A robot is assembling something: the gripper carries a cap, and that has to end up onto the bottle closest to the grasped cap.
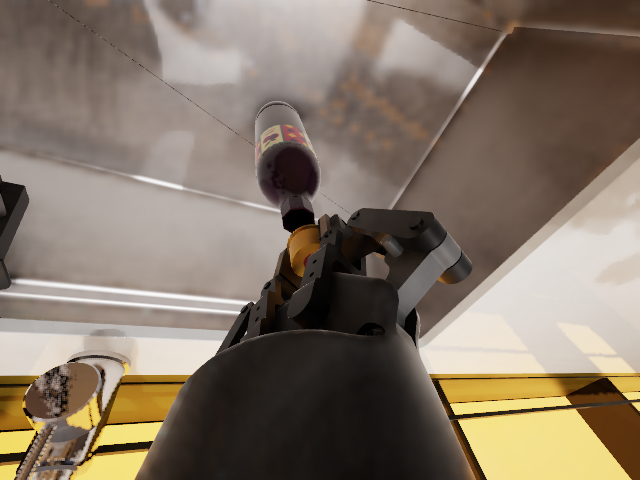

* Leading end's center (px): (310, 245)
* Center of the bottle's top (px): (298, 221)
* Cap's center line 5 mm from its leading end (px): (311, 249)
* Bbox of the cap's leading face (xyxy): [286, 224, 333, 264]
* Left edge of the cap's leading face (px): (287, 250)
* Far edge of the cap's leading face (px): (314, 263)
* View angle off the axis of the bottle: 37°
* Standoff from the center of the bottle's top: 26.4 mm
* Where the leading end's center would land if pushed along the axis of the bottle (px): (305, 222)

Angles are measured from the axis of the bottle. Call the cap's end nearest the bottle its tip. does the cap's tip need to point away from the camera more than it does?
no

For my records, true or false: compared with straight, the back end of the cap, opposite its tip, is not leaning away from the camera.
True

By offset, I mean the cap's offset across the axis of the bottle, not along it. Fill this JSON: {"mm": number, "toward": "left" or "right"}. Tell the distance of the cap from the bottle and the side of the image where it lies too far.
{"mm": 4.6, "toward": "right"}

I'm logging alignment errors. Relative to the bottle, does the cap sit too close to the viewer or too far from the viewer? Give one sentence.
It sits too far from the viewer.

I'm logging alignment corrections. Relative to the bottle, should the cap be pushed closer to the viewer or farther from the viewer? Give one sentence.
It should be pushed closer to the viewer.
